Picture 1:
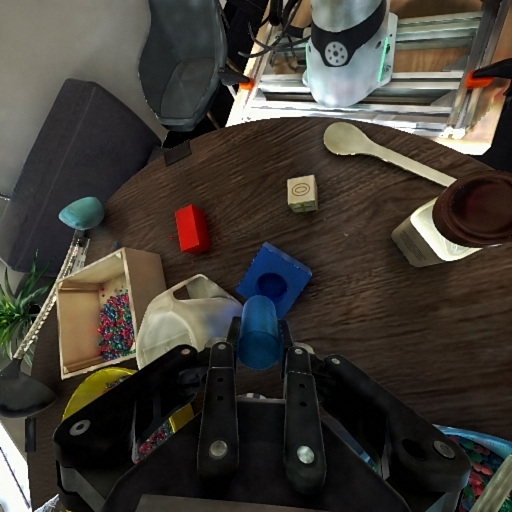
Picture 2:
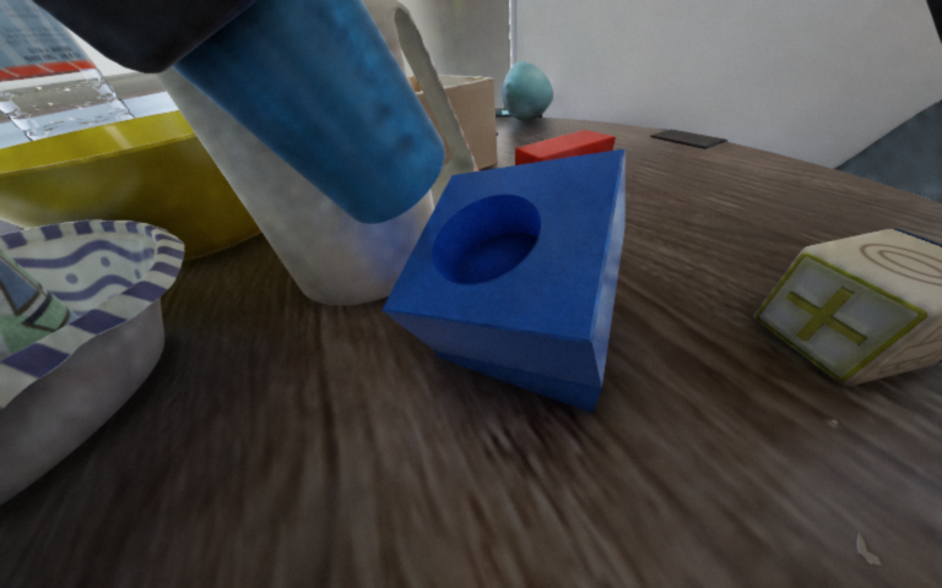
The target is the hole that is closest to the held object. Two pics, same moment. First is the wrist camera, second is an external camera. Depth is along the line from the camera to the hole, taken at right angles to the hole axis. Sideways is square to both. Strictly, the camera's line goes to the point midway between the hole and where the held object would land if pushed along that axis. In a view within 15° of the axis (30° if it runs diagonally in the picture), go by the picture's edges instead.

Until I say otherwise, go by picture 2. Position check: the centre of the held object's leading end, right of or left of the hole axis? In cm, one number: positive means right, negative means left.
-1.12
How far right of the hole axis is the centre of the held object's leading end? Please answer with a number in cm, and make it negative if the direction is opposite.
-1.12
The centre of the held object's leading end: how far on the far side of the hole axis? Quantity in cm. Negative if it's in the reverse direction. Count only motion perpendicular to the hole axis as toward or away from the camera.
1.14
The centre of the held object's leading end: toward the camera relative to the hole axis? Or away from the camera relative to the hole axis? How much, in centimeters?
Away, 1.14 cm
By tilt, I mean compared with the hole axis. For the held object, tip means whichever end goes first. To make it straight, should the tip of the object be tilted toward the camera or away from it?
The tip should be tilted 8° toward the camera.
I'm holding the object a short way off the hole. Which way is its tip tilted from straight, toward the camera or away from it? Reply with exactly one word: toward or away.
away
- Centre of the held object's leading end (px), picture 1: (259, 309)
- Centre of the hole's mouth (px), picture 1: (271, 288)
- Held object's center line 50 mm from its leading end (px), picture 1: (258, 342)
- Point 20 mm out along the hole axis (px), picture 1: (268, 295)
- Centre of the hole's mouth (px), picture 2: (482, 235)
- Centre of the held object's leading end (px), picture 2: (394, 176)
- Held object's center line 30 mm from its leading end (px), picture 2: (282, 43)
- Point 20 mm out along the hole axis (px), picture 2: (450, 177)
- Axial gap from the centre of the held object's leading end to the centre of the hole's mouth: 2.24 cm
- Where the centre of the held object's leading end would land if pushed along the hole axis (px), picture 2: (437, 236)
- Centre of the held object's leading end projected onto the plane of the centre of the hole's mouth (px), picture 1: (262, 300)
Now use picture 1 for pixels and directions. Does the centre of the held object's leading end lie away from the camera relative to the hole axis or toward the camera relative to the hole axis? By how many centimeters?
Away, 1.55 cm
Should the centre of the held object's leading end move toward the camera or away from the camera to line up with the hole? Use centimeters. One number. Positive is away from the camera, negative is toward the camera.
-1.55
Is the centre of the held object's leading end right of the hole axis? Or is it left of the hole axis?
Left
